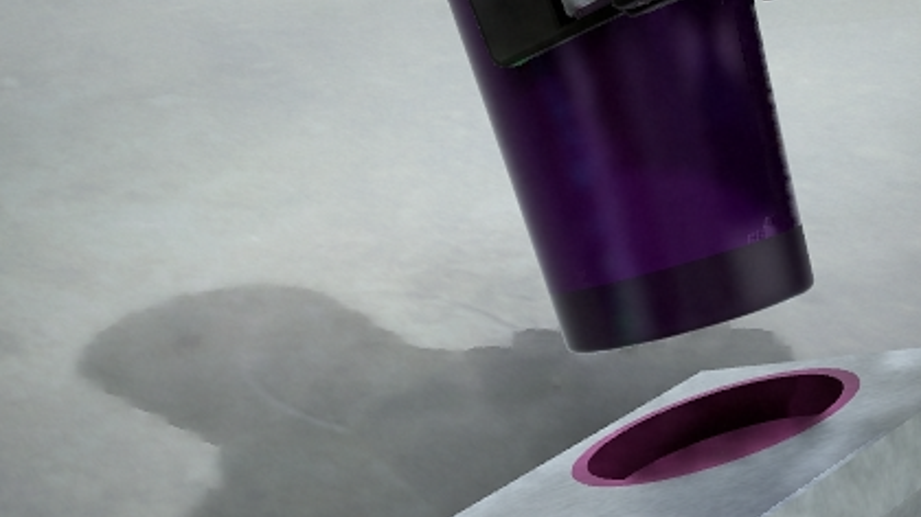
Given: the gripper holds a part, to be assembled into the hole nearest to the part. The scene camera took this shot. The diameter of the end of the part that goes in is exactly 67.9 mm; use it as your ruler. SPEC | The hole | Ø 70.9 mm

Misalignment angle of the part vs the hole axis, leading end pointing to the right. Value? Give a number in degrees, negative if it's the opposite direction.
-3
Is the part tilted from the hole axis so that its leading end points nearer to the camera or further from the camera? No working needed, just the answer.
nearer
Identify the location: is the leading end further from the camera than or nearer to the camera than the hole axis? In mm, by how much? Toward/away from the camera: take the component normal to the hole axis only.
Can't tell exactly from this view: somewhere between 3.0 mm nearer and 7.0 mm further. I'd look again from closer, or from another side.
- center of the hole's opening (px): [713, 424]
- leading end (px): [691, 320]
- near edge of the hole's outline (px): [724, 458]
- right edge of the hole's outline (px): [842, 382]
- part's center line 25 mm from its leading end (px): [666, 228]
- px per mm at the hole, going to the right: 3.8
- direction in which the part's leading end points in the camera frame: [0.27, 0.96, 0.07]
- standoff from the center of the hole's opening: 28.4 mm
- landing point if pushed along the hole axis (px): [725, 420]
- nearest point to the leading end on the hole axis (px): [679, 325]
